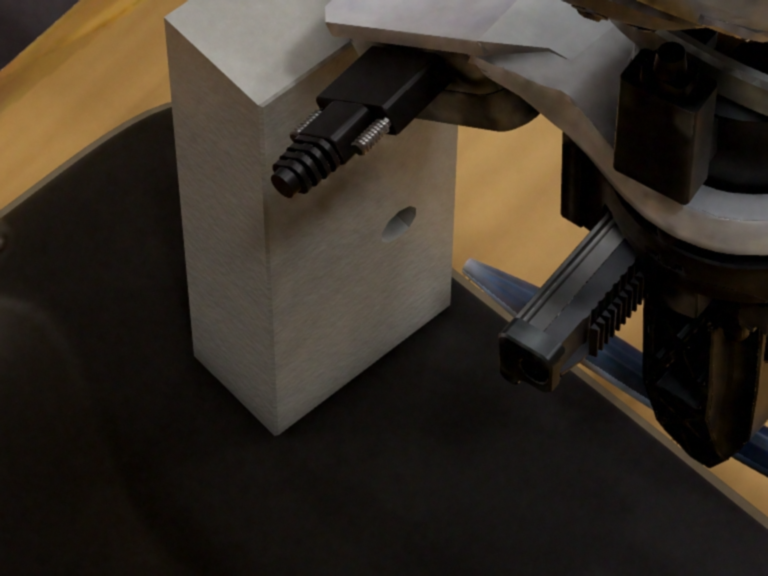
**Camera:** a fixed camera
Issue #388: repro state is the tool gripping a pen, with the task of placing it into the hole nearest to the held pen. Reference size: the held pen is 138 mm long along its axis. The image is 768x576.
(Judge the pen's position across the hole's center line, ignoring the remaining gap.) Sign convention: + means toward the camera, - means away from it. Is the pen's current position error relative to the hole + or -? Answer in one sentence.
The error is +.

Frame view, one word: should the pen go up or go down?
down

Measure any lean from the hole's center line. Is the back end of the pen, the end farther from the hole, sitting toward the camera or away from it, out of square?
Away from it

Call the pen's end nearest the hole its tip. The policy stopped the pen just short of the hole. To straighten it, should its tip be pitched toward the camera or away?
Its tip should be pitched away from the camera.

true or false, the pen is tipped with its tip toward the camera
true

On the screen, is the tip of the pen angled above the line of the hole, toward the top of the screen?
No

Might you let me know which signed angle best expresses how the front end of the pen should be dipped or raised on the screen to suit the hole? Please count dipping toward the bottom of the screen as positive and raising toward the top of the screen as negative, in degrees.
-11.0°
